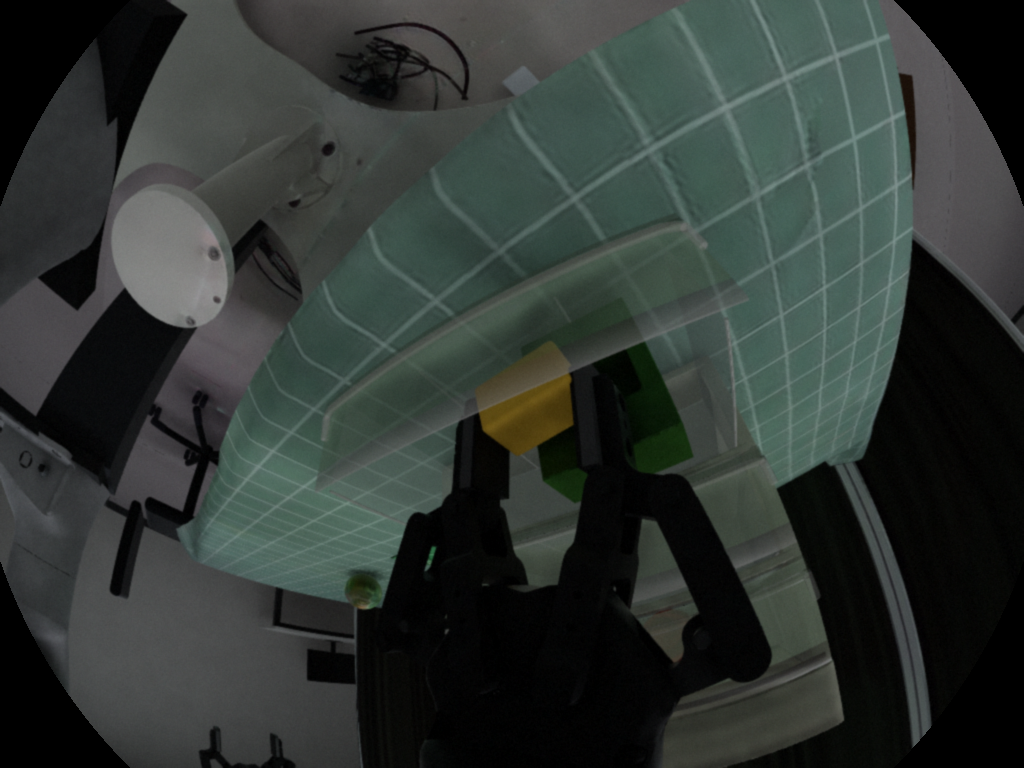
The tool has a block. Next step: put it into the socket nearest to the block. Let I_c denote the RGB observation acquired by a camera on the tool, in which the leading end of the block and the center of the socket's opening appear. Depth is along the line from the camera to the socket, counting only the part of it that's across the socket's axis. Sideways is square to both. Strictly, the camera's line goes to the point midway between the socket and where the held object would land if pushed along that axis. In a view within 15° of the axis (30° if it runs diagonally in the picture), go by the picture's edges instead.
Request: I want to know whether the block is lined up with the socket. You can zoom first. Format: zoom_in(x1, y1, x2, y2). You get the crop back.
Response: zoom_in(430, 270, 730, 570)
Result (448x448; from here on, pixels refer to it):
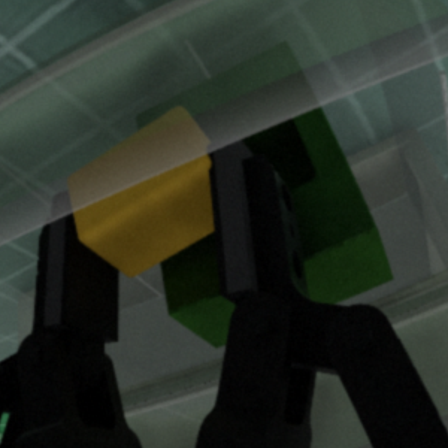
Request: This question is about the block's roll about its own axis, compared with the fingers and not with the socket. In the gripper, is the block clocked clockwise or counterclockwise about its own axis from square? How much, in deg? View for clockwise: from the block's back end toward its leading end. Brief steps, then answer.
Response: Across its leading end, its midline runs from (122, 249) to (234, 182)
Square in the fingers, that would run from (120, 232) to (239, 199)
So it's rolled about 19° counterclockwise
Answer: Counterclockwise, 19°
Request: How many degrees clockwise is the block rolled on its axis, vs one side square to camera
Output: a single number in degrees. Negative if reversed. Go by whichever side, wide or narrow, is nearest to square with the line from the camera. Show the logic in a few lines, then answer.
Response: Across its leading end, its midline runs from (122, 249) to (234, 182)
Square to the camera, that would run from (129, 264) to (224, 169)
So it's rolled about 19° clockwise
Answer: 19
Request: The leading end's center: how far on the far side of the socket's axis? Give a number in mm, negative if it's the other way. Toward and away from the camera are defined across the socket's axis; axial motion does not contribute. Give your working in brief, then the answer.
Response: Leading end at (177, 216), socket at (242, 172)
Gap along the axis ≈ 4.4 mm
Pushed straight in, it lands at (184, 224)
Its miss has a component of 2.6 px to the near side
Scale that way ≈ 2.85 px/mm
Offset = 2.6 / 2.85 = 0.9 mm
Answer: -0.9
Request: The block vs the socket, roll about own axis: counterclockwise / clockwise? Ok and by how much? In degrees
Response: Counterclockwise, 8°
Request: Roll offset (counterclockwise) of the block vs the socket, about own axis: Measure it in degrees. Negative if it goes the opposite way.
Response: 8
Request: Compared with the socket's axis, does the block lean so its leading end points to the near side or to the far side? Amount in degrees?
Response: Near side, 1°
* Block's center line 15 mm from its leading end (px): (148, 188)
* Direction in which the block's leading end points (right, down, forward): [0.54, 0.53, 0.66]
